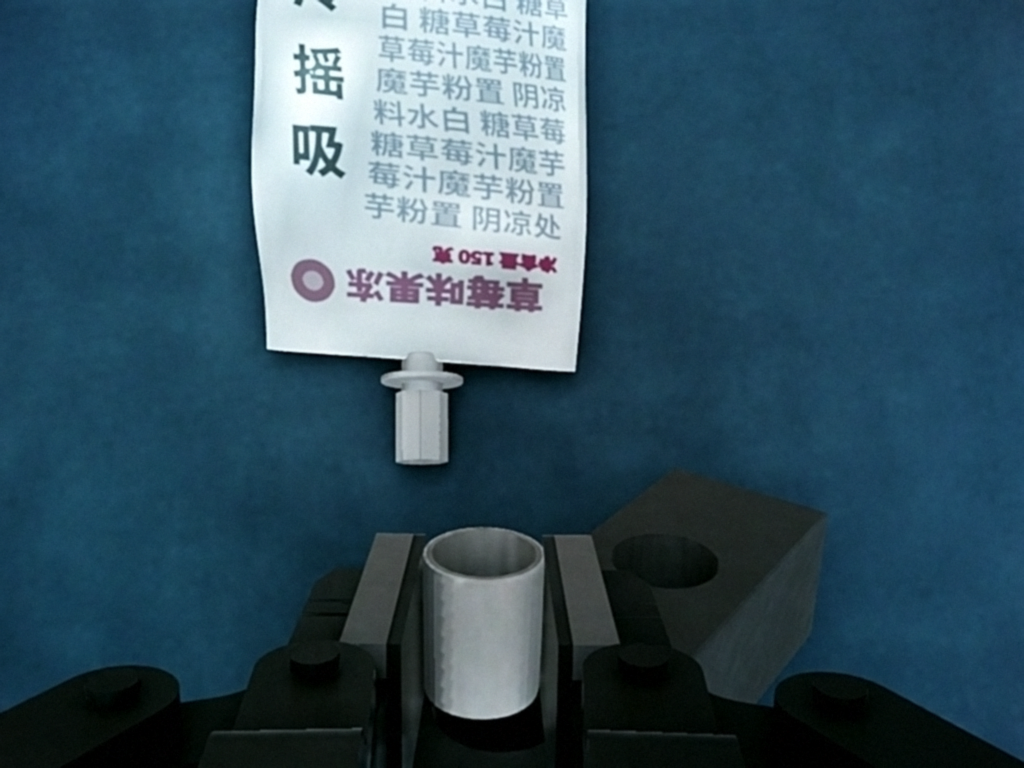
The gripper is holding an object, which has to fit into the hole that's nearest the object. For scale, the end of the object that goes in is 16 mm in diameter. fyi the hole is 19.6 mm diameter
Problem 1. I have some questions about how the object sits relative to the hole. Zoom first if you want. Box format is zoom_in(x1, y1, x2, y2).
zoom_in(290, 478, 580, 768)
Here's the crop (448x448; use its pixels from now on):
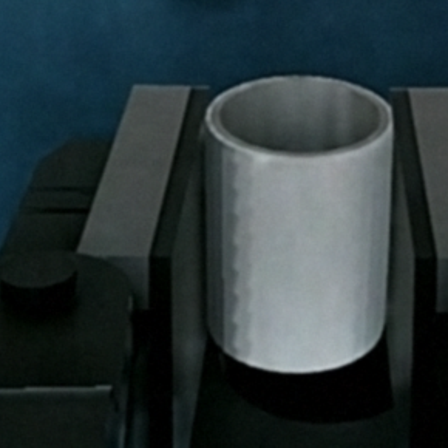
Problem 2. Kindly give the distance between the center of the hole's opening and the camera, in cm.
17.6 cm
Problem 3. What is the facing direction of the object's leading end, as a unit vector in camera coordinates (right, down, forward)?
[-0.03, 0.95, 0.30]
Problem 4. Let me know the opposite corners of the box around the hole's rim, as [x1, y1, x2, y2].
[219, 292, 426, 423]
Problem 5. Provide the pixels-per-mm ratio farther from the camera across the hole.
6.6
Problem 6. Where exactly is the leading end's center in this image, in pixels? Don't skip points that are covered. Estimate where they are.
x=295, y=323
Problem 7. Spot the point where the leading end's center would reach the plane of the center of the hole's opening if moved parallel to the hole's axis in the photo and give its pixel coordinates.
x=294, y=411
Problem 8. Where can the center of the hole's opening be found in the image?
x=323, y=354
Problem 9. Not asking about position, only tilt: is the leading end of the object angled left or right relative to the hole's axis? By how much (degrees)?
0°
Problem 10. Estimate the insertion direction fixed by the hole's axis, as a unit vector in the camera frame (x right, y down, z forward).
[-0.03, 0.93, 0.37]
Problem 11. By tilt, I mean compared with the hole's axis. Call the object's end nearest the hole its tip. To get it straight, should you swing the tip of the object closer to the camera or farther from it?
farther
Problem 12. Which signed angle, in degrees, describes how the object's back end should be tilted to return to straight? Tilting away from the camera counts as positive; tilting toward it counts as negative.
-4°
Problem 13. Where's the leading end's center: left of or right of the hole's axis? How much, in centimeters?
0.3 cm left
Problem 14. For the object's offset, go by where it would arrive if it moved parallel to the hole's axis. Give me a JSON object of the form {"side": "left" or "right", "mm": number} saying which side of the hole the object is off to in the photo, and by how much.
{"side": "left", "mm": 3}
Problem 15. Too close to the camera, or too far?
Too close.
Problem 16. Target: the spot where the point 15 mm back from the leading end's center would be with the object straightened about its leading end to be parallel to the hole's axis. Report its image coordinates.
x=298, y=178
